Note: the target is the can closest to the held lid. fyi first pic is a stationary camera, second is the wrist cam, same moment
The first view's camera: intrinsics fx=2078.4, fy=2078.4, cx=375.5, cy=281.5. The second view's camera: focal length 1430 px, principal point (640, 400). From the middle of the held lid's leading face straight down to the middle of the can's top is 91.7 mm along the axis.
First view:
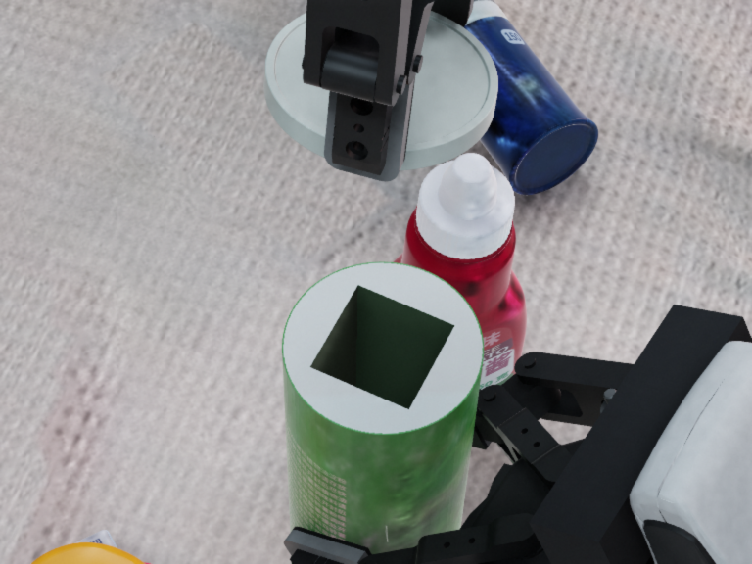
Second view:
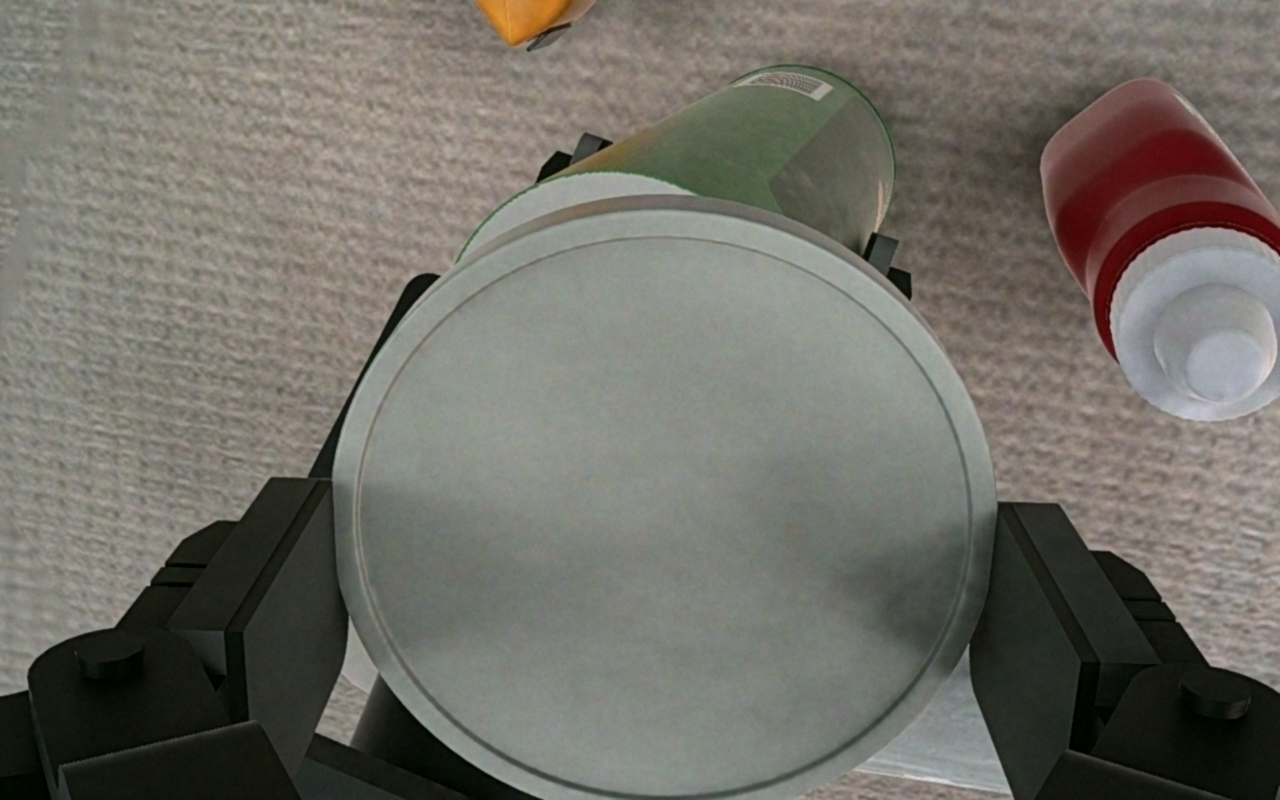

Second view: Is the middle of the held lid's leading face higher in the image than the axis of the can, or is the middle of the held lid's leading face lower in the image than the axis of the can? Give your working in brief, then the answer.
Leading end at (662, 508), can at (614, 358)
Gap along the axis ≈ 91.7 mm
Pushed straight on, it lands at (783, 299)
Its miss has a component of 69.9 px up in the image
Scale that way ≈ 5.62 px/mm
Offset = 69.9 / 5.62 = 12.4 mm
=> Higher
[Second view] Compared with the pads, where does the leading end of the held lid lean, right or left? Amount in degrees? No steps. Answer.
Right, 1°
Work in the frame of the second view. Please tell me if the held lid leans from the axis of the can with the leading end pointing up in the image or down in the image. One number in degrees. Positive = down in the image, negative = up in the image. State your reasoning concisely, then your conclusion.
Leading end at (662, 508)
10 mm back along its center line: (660, 547)
If it were straight, that would be at (640, 545)
The difference has a component of 0.7 px down in the image
At about 8.95 px/mm, that's 0.7 / 8.95 = 0.1 mm
Its back end leans asin(0.1 / 10) = 1° that way, so its leading end points up in the image
=> -1
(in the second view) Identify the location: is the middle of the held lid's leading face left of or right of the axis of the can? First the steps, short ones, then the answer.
Leading end at (662, 508), can at (614, 358)
Gap along the axis ≈ 91.7 mm
Pushed straight on, it lands at (783, 299)
Its miss has a component of 169.0 px right
Scale that way ≈ 5.74 px/mm
Offset = 169.0 / 5.74 = 29.4 mm
=> Right
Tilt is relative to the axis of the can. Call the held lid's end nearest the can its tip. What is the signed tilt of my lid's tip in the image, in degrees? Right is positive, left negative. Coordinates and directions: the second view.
-12°
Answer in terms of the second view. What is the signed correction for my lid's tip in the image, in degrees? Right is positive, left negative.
12°
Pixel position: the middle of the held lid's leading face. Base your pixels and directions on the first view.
(379, 92)
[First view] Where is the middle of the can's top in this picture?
(383, 345)
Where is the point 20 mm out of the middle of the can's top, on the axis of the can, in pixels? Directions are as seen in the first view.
(385, 312)
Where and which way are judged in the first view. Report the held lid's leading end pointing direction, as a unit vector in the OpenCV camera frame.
[-0.09, 0.70, 0.71]
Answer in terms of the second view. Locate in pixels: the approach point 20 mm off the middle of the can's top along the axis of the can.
(583, 393)
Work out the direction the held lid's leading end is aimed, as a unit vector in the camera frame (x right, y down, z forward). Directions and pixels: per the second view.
[0.04, -0.33, 0.94]
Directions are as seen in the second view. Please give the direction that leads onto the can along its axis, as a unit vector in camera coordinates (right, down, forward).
[0.24, -0.31, 0.92]
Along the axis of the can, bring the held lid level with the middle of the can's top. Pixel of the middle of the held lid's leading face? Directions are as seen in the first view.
(371, 264)
